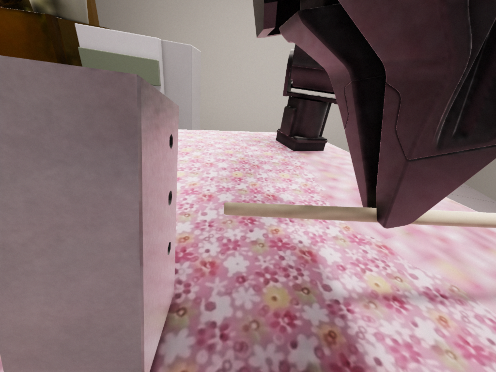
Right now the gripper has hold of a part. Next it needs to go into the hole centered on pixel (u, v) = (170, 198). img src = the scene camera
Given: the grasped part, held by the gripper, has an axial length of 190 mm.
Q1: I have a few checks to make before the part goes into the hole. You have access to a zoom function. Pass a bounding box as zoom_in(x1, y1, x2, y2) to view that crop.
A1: zoom_in(120, 100, 360, 340)
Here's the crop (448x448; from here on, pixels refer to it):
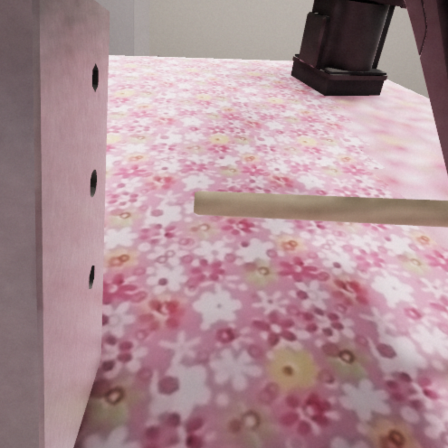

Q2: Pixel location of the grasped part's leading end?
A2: (194, 202)

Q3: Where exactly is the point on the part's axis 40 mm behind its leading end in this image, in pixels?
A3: (394, 211)

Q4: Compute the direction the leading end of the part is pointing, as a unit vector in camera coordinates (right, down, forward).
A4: [-0.99, -0.06, -0.13]

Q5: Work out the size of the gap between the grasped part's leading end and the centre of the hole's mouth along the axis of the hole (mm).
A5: 19.8 mm

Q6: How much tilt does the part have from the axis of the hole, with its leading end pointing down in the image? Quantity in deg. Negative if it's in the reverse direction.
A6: 0.5

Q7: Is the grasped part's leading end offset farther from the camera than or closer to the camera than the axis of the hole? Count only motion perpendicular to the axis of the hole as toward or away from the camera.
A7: closer

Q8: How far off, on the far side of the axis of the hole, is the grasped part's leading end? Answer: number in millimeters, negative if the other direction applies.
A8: -6.9

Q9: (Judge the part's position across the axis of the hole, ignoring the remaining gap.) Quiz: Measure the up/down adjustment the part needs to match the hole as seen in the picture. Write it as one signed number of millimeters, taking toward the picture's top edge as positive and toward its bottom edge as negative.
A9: +2.6 mm

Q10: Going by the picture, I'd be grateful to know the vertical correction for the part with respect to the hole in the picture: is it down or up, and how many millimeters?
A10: Up, 2.6 mm

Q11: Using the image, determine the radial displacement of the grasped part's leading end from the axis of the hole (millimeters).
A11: 7.4 mm
